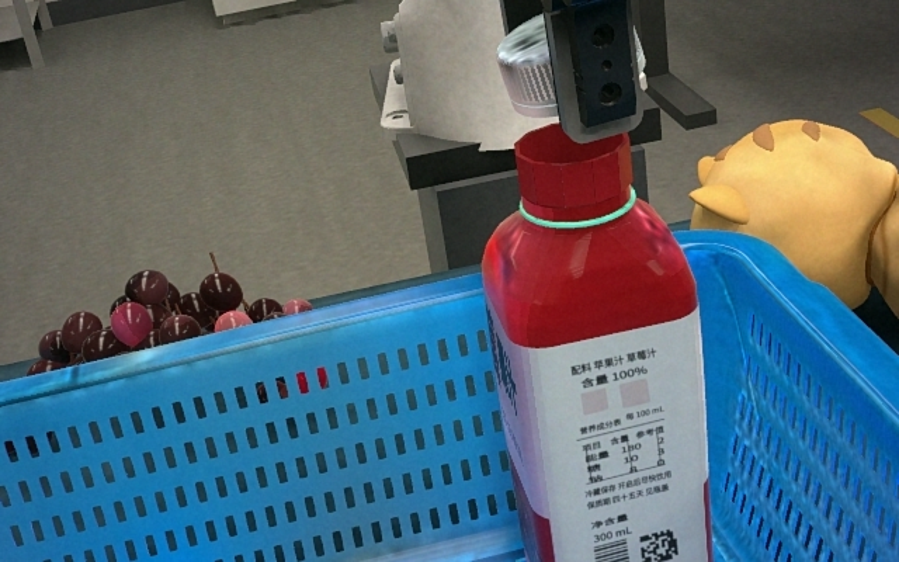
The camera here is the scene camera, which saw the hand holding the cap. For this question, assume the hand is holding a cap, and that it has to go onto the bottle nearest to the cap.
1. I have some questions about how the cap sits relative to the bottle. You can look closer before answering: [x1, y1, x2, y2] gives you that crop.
[430, 0, 710, 280]
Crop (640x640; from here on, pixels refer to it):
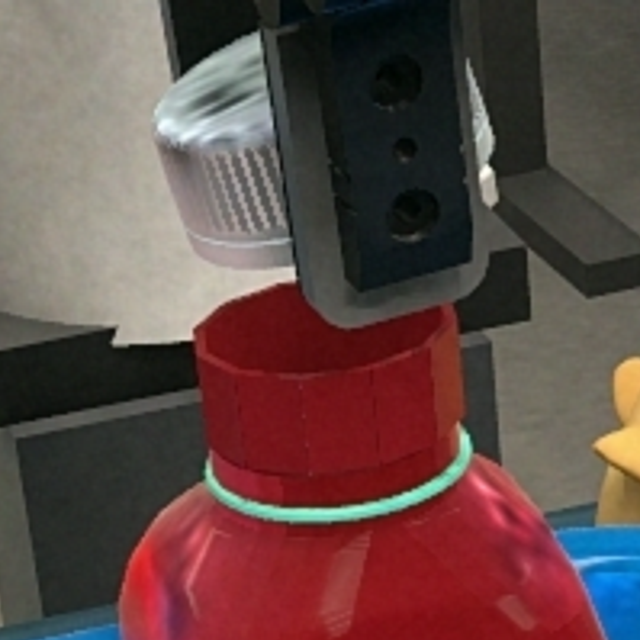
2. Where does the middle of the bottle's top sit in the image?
(323, 324)
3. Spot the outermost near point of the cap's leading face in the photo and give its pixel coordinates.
(349, 251)
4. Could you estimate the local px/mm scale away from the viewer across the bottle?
2.9
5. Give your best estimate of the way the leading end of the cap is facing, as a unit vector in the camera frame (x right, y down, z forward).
[0.36, 0.80, 0.48]
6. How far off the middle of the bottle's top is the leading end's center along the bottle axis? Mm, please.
17.7 mm
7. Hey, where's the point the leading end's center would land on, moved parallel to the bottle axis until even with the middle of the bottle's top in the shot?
(352, 317)
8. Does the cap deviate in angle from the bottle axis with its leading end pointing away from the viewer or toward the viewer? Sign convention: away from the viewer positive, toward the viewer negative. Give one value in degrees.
4
